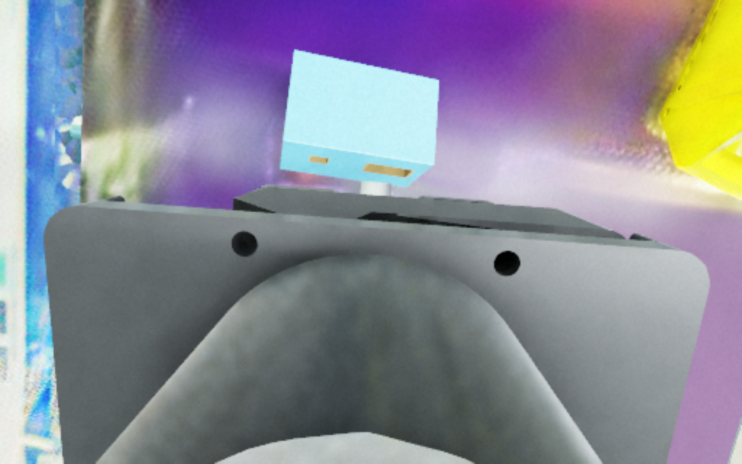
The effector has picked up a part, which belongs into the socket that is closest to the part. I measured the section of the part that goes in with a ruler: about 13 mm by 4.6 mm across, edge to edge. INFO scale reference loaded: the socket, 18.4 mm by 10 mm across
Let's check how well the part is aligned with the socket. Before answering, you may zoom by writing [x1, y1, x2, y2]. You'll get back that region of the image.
[300, 100, 450, 250]
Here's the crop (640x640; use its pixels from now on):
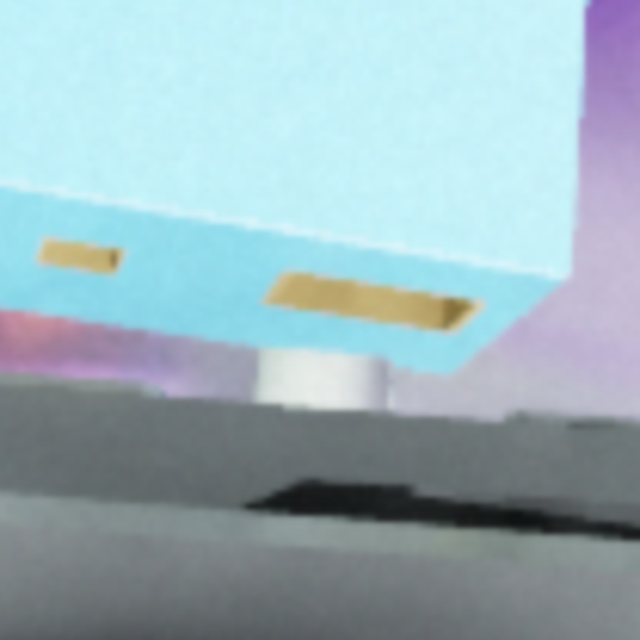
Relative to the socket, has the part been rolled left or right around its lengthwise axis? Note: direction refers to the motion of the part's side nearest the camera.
Left
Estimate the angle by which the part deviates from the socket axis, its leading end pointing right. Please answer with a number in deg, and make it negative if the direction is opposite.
0
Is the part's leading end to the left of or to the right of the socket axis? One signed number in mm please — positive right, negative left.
-4
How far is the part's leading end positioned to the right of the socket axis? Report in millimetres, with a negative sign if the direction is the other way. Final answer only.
-4
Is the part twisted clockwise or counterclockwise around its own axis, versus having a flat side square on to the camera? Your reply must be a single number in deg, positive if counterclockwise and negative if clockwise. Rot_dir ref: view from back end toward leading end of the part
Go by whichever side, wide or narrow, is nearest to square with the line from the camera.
-2
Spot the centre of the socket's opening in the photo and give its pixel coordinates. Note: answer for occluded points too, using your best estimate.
(373, 303)
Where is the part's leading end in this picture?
(325, 361)
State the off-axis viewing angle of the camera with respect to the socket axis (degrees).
72 degrees
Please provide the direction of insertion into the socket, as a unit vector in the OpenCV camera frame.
[0.08, -0.98, 0.18]
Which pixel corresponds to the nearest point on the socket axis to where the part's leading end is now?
(368, 371)
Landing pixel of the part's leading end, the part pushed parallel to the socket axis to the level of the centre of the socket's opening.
(330, 292)
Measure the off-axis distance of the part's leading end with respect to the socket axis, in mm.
5 mm
